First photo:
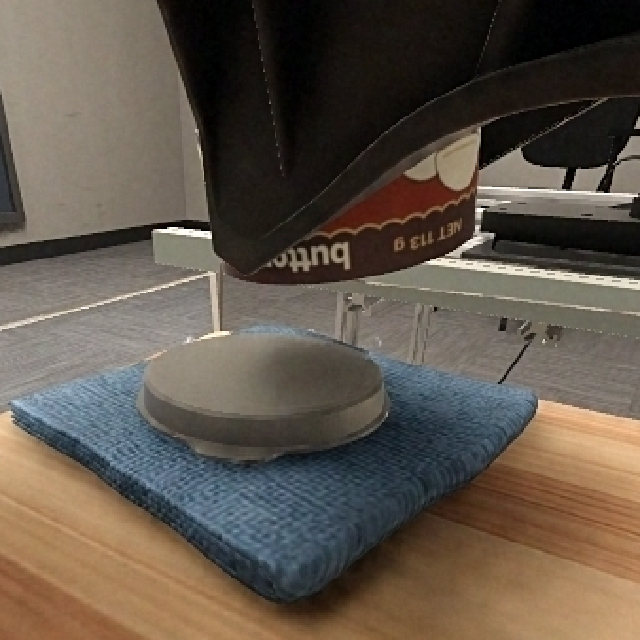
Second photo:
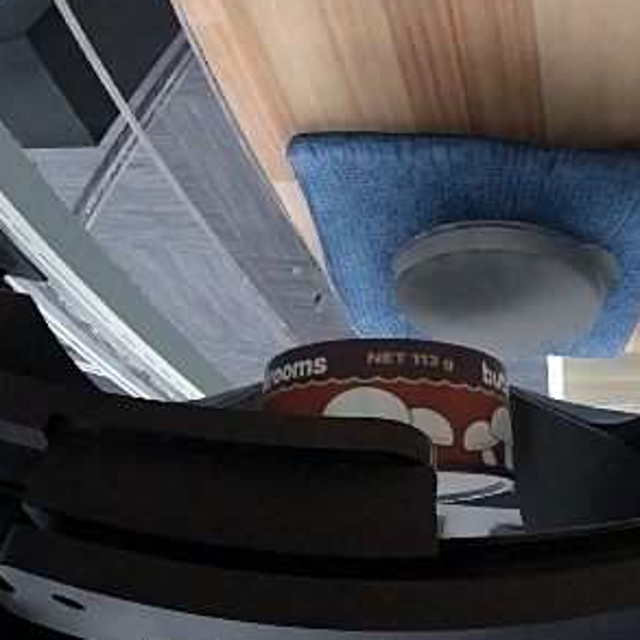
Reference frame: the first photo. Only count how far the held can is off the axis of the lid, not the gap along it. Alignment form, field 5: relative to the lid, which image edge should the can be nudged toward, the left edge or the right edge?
Left edge
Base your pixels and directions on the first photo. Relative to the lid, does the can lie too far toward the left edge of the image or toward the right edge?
It lies too far toward the right edge.
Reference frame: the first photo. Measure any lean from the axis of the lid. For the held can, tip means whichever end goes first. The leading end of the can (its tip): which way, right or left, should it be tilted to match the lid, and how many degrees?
Left, 9°
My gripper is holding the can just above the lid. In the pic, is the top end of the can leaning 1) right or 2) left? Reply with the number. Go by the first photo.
2
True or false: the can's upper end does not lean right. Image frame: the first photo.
true
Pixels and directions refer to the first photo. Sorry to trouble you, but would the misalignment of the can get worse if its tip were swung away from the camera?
Yes
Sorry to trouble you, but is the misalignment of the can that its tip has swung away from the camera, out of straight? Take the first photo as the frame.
Yes
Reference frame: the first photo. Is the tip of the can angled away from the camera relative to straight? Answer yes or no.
yes
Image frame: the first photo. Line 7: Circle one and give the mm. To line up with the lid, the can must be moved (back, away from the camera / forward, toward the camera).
Forward, toward the camera, 19.6 mm
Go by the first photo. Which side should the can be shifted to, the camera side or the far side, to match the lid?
The camera side, 19.6 mm.
